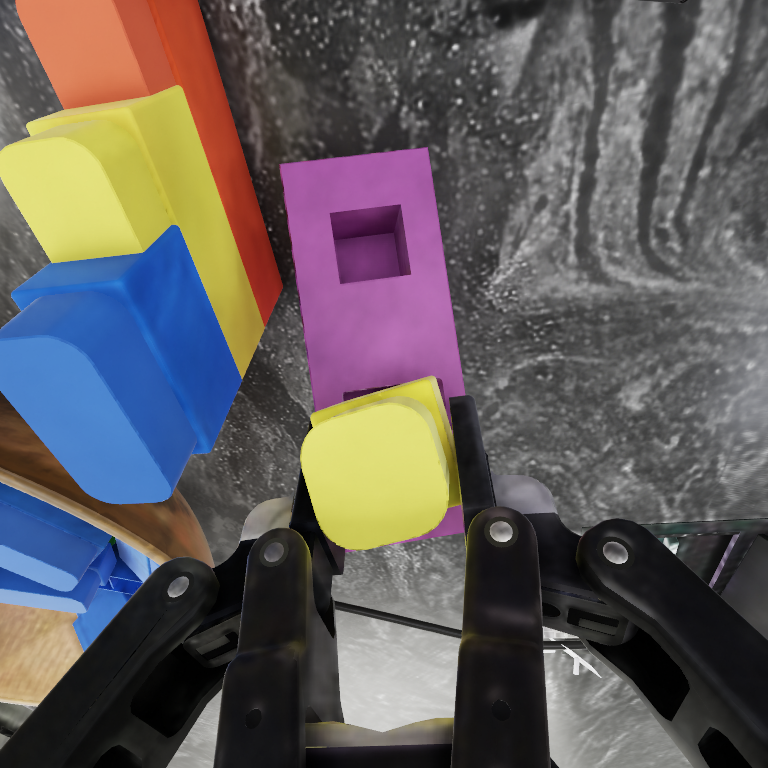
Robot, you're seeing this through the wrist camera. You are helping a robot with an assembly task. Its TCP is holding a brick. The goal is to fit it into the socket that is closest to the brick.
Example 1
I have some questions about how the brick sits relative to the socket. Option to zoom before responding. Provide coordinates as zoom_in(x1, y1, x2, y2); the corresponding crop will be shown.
zoom_in(300, 310, 520, 530)
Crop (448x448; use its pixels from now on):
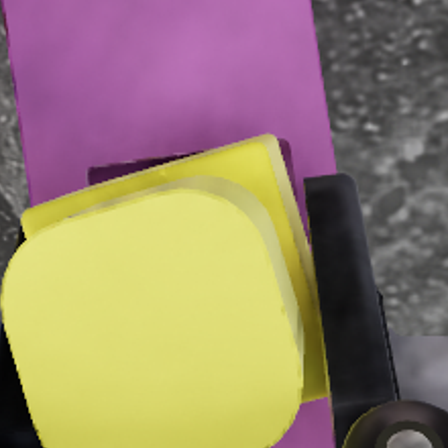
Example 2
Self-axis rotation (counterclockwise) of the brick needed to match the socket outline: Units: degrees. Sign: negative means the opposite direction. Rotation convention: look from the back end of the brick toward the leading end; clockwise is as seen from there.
-8
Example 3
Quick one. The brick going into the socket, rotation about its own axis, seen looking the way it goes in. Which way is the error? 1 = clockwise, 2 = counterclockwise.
2
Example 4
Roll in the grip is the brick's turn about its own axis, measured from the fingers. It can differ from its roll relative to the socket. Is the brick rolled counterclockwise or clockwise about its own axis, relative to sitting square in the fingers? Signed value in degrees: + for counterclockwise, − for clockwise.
+9
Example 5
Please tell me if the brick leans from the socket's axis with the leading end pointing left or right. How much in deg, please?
right, 12 degrees
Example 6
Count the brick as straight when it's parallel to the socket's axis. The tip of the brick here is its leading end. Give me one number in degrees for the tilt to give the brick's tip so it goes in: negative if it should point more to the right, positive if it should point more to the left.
+12°
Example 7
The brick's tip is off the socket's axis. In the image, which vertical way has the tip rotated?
Up
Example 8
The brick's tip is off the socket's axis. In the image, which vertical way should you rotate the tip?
Down
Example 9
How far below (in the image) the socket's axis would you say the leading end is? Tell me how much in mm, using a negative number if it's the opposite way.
-1
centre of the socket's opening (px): [202, 255]
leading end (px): [207, 255]
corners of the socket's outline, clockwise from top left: [83, 167], [288, 136], [319, 342], [113, 376]
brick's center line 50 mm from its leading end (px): [160, 324]
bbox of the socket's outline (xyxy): [83, 136, 319, 376]
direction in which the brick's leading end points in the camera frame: [0.14, -0.04, 0.99]
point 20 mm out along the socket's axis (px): [215, 266]
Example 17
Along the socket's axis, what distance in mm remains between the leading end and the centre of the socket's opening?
Unclear when looking along the axis: probably 3 to 21 mm. A look from the side would help.
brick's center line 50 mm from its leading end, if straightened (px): [253, 291]
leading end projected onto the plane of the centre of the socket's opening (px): [202, 251]
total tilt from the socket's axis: 12 degrees
